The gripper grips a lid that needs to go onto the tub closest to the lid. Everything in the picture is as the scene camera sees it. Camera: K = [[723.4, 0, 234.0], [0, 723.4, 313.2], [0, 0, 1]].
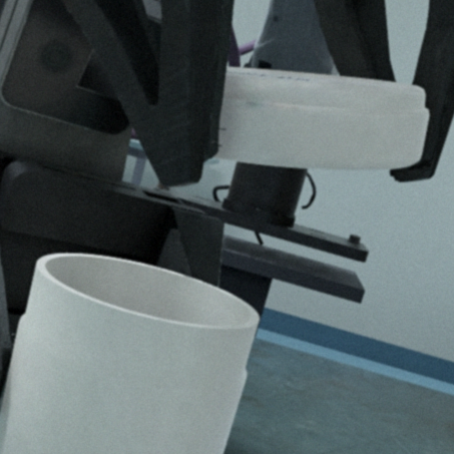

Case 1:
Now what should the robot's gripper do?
Tilt the lid's upper end 11° right and 7° away from the camera, pivoting on its bottom. Move the lid 0.021 m left and 0.005 m towards the camera. Then push it straight on.
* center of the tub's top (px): (150, 287)
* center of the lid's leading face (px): (282, 146)
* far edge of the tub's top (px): (162, 268)
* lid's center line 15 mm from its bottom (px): (289, 78)
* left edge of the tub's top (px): (39, 257)
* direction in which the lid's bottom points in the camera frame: [-0.08, 0.93, 0.35]
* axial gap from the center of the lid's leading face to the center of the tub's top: 0.039 m
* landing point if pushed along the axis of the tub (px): (237, 306)
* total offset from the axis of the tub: 0.022 m
